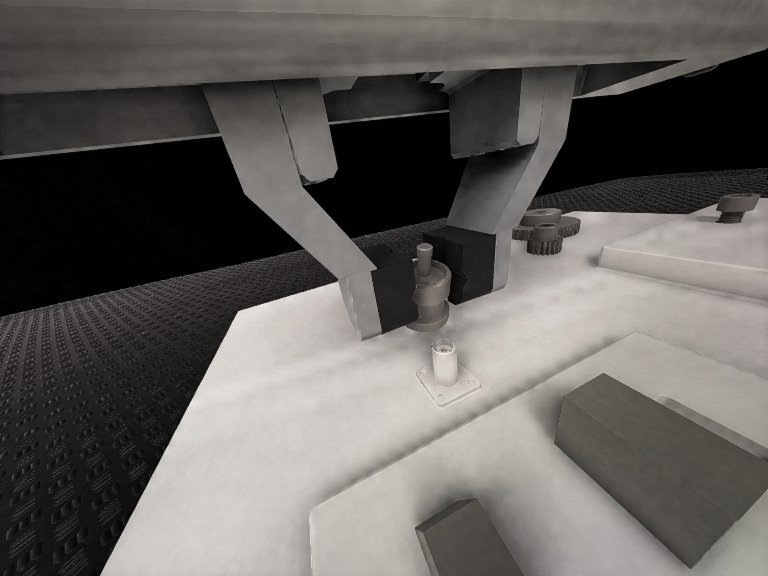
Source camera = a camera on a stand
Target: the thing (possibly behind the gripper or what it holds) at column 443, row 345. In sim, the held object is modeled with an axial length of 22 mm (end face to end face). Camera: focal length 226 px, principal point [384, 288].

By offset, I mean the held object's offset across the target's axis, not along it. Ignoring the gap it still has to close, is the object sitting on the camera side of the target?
Yes

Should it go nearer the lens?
No

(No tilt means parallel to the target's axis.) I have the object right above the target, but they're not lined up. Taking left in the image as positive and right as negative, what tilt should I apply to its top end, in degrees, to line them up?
6.9°

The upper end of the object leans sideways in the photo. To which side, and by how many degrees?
Right, 6.9°

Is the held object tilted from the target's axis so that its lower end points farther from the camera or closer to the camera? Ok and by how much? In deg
11.7° farther

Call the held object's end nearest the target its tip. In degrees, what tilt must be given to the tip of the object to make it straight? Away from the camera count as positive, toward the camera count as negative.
-11.7°

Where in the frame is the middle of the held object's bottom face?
[422, 314]

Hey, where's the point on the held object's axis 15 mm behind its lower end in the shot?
[424, 271]

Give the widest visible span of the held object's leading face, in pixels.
51

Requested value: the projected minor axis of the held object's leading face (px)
35

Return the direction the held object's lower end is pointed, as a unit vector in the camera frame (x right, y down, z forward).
[0.08, 0.80, 0.60]

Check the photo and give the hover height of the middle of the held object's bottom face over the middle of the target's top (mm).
17.1

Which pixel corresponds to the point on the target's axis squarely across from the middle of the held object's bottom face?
[439, 302]

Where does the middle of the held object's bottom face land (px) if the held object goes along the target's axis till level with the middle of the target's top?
[428, 358]

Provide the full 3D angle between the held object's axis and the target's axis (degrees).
13.5

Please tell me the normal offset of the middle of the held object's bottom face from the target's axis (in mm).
8.2
